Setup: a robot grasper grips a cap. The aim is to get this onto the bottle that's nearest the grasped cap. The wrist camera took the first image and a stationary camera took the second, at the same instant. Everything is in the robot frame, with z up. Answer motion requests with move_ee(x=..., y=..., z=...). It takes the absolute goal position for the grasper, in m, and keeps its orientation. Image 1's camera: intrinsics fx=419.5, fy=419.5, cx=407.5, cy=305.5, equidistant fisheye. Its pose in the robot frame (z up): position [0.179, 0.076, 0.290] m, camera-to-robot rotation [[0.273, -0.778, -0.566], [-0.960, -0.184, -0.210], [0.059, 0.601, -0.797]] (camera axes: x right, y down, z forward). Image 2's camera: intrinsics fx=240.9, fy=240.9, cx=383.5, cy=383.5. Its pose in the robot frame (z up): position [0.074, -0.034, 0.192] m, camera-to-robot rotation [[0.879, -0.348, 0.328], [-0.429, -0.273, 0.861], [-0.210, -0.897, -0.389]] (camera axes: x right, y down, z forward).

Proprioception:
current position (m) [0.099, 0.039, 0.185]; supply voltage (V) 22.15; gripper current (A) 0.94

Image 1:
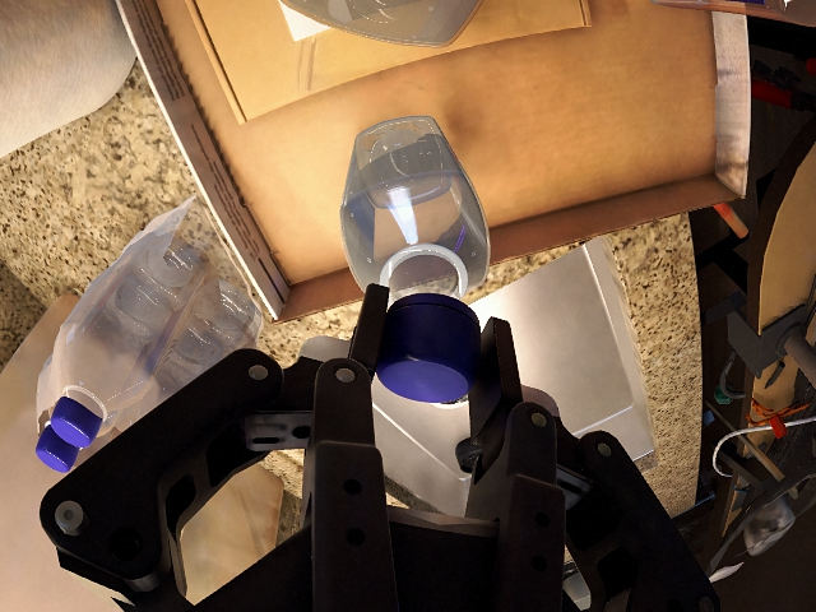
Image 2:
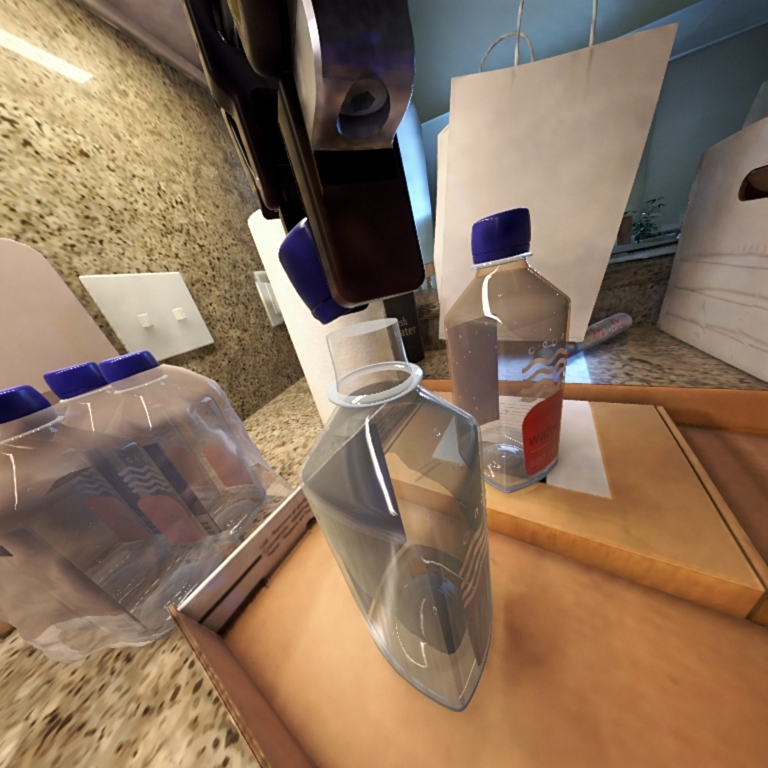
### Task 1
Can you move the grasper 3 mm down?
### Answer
move_ee(x=0.099, y=0.039, z=0.182)
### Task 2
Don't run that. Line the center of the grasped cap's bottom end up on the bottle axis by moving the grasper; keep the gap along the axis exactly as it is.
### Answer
move_ee(x=0.096, y=0.039, z=0.185)
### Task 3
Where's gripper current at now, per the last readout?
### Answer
0.94 A
